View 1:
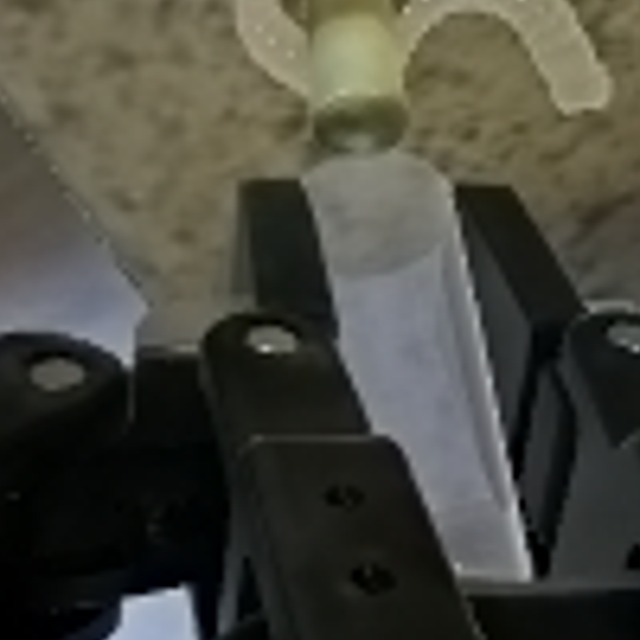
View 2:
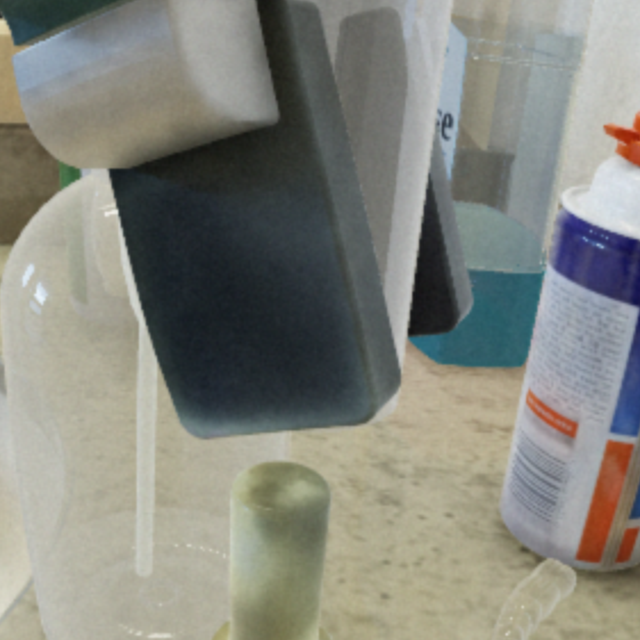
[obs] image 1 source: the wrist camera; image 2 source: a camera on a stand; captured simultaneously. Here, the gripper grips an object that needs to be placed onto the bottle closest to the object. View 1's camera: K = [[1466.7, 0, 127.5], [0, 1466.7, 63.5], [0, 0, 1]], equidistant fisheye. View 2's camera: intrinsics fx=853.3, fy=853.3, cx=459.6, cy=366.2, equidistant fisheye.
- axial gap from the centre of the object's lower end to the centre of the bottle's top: 13.3 mm

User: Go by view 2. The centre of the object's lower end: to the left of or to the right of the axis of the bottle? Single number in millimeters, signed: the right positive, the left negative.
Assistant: 1.8

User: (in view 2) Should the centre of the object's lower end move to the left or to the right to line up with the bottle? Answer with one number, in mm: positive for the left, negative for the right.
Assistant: 1.8
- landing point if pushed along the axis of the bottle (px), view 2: [297, 488]
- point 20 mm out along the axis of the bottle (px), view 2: [290, 328]
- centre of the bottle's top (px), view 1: [360, 129]
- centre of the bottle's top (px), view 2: [281, 484]

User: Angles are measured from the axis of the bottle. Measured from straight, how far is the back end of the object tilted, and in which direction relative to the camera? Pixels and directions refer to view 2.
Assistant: 3.7°, away from the camera

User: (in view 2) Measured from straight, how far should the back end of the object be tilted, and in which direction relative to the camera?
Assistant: 3.7°, toward the camera
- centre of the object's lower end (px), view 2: [303, 387]
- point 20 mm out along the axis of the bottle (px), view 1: [370, 246]
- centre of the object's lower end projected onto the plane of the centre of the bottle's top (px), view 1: [359, 140]
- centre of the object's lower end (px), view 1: [366, 216]
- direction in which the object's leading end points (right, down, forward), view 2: [-0.14, 0.92, 0.37]
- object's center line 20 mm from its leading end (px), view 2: [318, 207]
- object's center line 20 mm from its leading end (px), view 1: [387, 344]

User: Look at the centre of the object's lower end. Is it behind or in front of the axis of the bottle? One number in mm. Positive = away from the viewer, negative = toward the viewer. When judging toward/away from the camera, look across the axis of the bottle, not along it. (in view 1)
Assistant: 1.9

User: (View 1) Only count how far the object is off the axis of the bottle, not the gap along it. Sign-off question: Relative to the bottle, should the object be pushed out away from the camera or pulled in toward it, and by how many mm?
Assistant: In toward the camera, 1.9 mm
